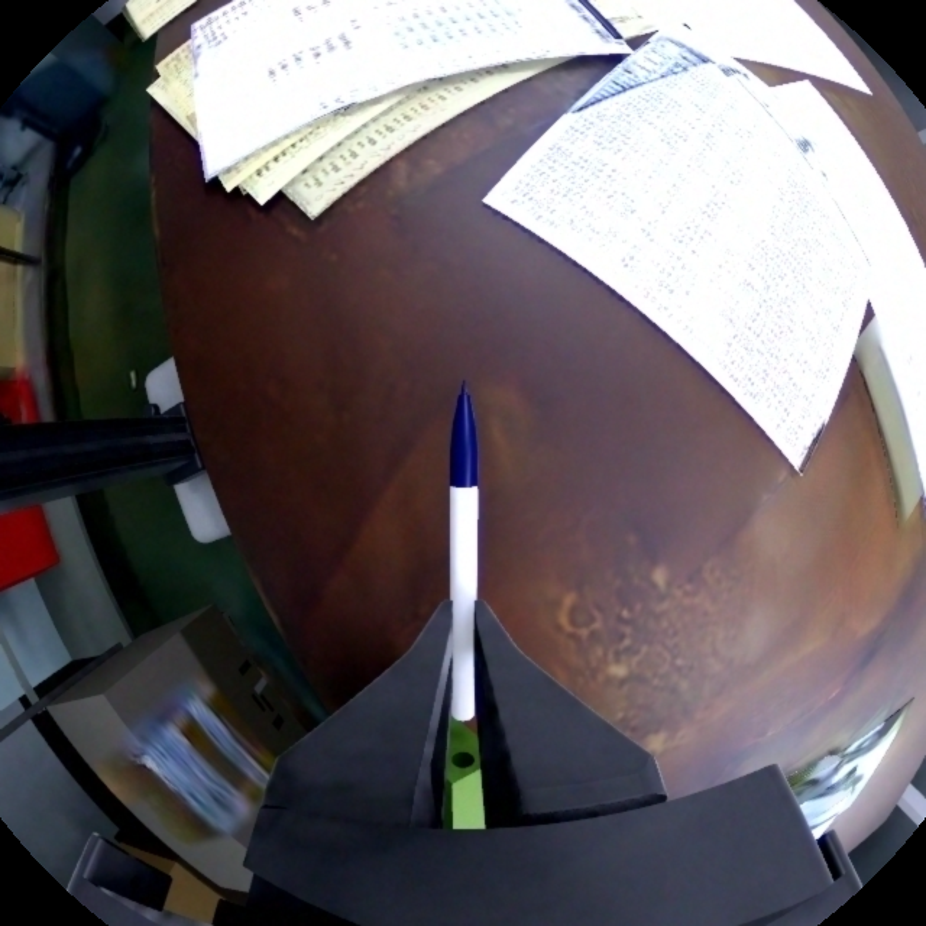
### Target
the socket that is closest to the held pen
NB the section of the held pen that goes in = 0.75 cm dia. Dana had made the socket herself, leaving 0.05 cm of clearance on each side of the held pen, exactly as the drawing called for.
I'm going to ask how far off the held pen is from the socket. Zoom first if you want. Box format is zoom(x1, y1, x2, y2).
zoom(370, 650, 520, 800)
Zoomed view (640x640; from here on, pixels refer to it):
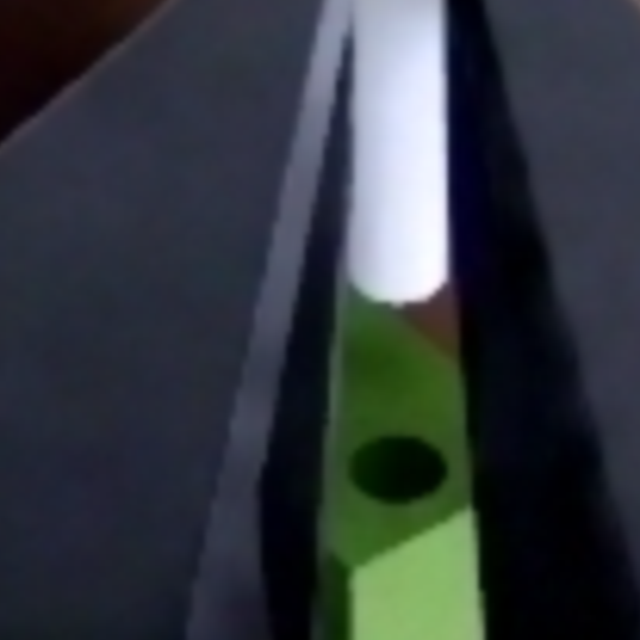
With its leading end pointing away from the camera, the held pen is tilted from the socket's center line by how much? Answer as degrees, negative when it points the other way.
+0.5
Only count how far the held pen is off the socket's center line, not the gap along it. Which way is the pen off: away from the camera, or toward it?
away
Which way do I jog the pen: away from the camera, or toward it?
toward
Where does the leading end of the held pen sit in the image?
(398, 272)
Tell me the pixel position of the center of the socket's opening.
(397, 468)
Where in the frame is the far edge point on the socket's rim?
(397, 435)
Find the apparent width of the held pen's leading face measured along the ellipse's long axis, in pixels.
96
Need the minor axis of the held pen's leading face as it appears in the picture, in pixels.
60
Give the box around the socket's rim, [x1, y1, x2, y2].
[347, 435, 447, 503]
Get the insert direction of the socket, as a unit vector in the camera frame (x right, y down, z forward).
[-0.01, 0.99, 0.12]
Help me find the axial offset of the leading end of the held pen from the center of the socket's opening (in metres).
0.023
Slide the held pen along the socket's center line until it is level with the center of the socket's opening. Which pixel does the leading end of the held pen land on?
(396, 455)
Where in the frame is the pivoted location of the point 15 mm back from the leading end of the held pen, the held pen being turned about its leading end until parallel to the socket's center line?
(399, 131)
